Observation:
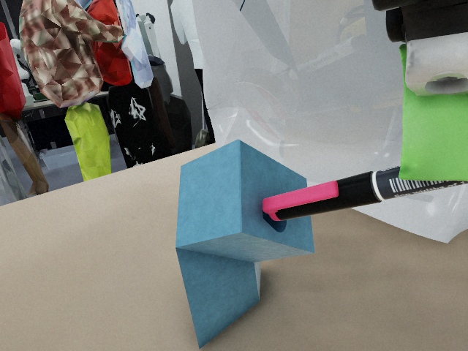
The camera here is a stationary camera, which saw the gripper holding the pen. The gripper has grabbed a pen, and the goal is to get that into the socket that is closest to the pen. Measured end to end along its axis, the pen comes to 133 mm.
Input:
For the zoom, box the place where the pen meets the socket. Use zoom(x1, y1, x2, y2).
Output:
zoom(190, 120, 370, 300)
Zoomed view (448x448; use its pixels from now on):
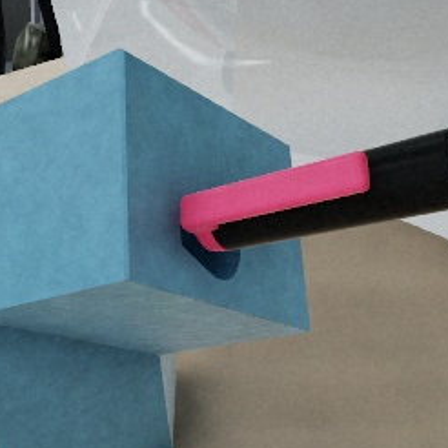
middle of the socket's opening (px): [211, 235]
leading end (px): [202, 221]
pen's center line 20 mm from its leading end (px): [303, 198]
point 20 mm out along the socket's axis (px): [310, 210]
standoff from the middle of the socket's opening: 2.3 mm
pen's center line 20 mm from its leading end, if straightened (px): [305, 193]
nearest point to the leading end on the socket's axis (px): [222, 232]
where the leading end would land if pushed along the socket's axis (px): [192, 224]
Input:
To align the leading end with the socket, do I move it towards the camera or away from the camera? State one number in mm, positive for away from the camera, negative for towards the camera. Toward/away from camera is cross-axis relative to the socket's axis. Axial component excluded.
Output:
5.2
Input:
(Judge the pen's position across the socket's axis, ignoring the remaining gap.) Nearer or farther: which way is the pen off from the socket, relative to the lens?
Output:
Nearer
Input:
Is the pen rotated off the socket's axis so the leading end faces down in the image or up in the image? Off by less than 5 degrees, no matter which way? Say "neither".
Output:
neither
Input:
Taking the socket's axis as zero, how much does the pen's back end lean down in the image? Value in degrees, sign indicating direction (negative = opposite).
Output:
2
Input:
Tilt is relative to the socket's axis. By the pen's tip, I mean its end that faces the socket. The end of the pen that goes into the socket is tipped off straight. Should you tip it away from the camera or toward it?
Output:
toward
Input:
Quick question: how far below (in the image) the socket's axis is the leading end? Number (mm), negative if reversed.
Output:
-2.8
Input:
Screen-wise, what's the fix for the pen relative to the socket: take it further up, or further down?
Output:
Take it further down on the screen.
